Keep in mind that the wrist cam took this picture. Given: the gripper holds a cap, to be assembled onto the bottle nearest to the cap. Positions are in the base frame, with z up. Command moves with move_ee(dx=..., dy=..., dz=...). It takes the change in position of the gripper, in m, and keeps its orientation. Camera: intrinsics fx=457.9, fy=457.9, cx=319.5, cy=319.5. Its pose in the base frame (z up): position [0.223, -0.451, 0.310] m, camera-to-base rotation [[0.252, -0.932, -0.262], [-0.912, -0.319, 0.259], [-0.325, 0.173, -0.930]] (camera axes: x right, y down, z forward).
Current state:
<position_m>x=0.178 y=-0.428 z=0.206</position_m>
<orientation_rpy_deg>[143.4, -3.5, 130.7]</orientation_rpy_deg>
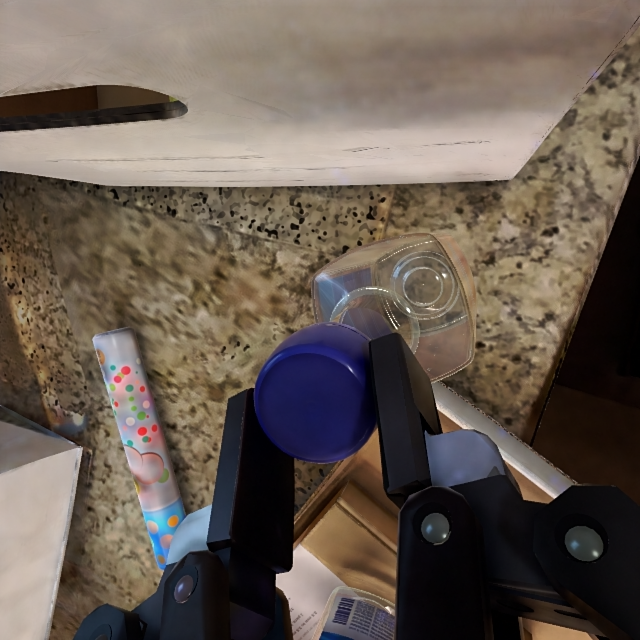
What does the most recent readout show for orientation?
[143.4, -3.5, 130.7]
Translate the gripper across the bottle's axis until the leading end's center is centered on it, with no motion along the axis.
move_ee(dx=0.004, dy=-0.001, dz=0.000)
